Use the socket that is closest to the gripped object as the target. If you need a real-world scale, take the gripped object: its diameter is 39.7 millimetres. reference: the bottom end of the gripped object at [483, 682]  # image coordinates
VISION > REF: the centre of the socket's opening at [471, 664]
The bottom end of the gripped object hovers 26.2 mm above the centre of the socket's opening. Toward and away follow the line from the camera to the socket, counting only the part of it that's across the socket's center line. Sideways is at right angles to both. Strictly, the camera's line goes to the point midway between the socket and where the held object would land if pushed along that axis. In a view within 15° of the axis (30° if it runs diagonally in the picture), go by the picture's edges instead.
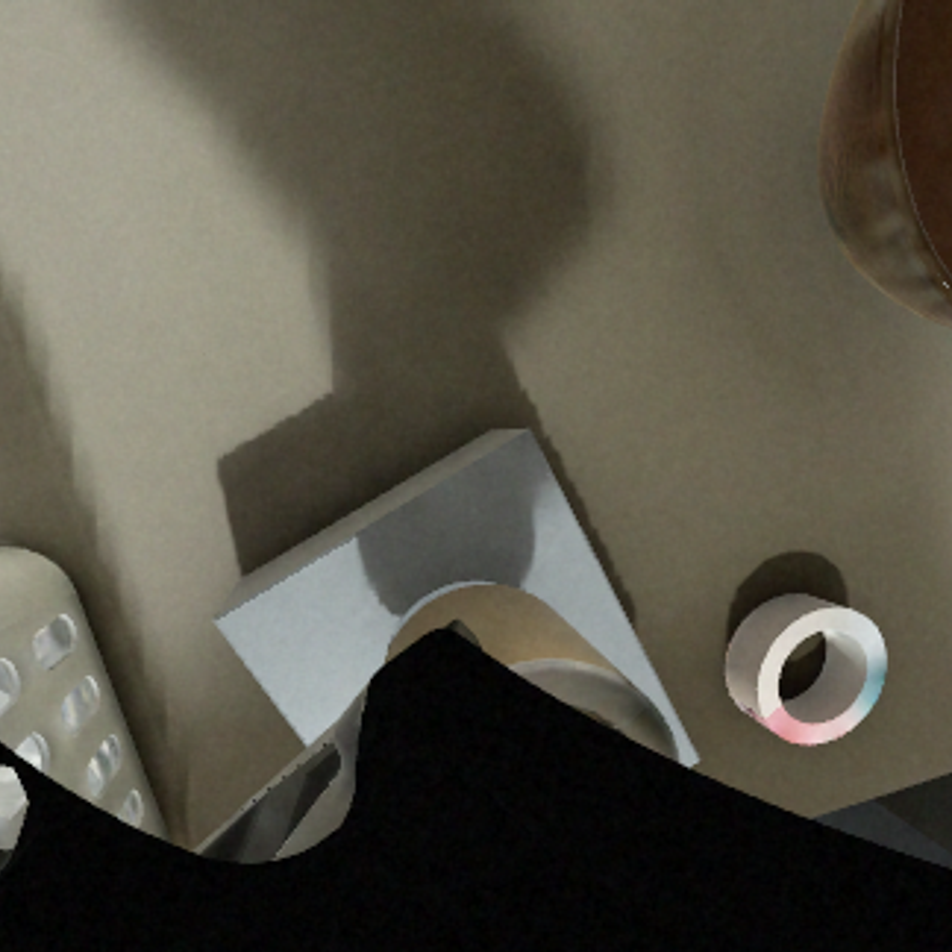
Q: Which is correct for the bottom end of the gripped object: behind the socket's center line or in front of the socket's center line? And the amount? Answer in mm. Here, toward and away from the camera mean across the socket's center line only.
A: in front, 7.2 mm

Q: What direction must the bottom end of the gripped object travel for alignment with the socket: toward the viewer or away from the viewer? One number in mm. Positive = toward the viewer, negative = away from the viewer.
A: -7.2
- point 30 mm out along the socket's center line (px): [502, 721]
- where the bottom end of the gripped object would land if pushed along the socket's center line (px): [459, 639]
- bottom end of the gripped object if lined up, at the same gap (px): [497, 712]
